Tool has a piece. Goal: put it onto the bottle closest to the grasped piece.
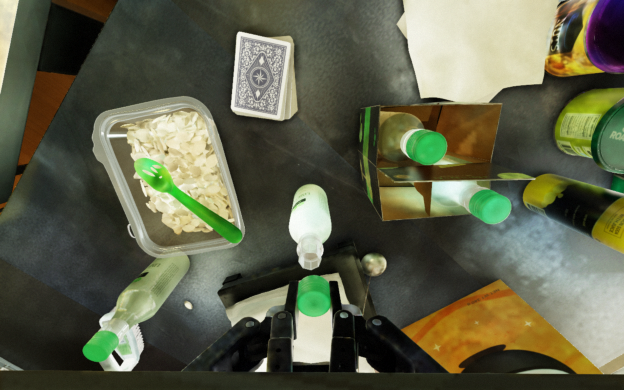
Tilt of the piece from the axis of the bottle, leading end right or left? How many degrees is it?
right, 0.7 deg
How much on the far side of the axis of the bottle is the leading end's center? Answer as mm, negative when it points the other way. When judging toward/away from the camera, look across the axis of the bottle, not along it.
5.5
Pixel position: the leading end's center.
(313, 287)
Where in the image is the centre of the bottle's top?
(309, 260)
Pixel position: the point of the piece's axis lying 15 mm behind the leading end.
(313, 301)
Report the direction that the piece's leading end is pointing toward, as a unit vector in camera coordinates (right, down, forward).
[0.01, -0.33, 0.95]
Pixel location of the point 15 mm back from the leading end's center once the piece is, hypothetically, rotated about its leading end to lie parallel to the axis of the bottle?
(314, 301)
